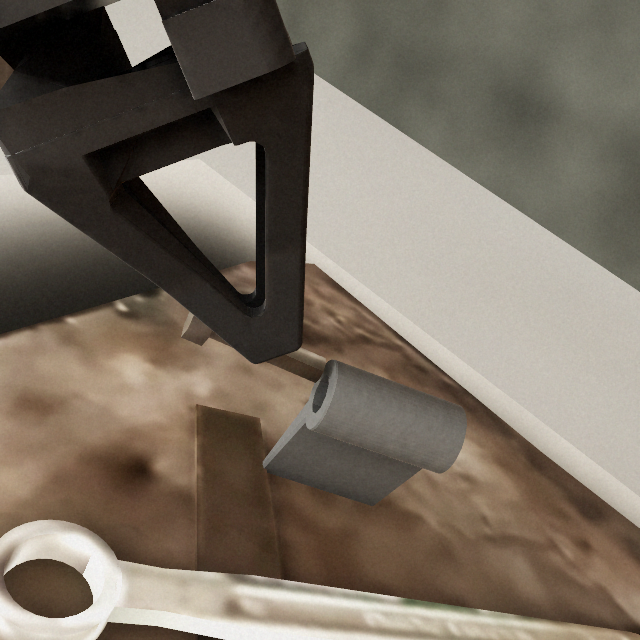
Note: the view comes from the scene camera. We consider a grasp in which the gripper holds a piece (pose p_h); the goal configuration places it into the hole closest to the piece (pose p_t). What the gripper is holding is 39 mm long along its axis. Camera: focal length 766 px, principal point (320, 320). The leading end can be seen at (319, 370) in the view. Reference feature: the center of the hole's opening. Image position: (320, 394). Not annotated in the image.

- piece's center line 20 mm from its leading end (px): (255, 342)
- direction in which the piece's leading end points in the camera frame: [0.88, 0.40, 0.27]
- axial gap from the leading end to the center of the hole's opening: 2.8 mm
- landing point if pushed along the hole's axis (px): (328, 373)
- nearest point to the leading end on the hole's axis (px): (311, 390)
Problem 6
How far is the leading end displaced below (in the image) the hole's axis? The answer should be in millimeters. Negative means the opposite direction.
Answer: -6.2
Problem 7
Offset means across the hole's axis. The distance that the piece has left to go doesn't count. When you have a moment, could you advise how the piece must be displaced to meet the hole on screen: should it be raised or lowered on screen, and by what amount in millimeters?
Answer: Lowered, 6.2 mm
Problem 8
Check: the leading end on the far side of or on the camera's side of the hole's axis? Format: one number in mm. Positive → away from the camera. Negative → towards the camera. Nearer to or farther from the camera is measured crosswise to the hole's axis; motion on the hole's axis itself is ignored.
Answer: -0.9
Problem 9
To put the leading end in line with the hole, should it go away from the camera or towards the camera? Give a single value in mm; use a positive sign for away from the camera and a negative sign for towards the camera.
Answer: 0.9
